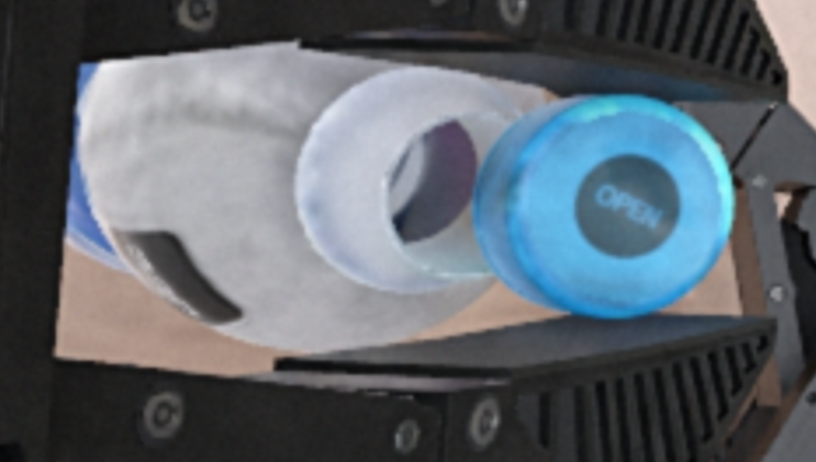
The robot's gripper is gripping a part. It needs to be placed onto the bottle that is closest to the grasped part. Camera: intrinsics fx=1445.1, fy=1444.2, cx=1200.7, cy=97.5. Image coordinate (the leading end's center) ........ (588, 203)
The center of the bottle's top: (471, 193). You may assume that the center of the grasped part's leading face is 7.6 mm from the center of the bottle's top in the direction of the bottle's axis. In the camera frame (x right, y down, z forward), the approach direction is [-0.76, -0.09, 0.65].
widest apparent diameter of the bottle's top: 189 px
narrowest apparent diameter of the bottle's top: 170 px
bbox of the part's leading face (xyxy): [471, 96, 694, 312]
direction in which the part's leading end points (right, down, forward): [-0.64, 0.04, 0.76]
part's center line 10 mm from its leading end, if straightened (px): (623, 213)
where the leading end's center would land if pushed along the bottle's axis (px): (563, 196)
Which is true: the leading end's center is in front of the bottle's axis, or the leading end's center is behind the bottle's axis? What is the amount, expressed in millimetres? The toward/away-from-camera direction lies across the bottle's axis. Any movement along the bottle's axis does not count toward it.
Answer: behind, 12.8 mm
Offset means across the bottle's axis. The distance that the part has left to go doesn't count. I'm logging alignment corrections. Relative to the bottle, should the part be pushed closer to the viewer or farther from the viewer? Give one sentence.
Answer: It should be pushed closer to the viewer.
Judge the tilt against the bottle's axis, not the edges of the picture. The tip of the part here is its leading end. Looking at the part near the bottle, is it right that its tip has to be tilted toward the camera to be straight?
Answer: Yes
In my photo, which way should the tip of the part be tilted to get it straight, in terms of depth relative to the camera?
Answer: Toward the camera
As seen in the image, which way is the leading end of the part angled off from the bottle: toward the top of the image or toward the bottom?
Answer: bottom
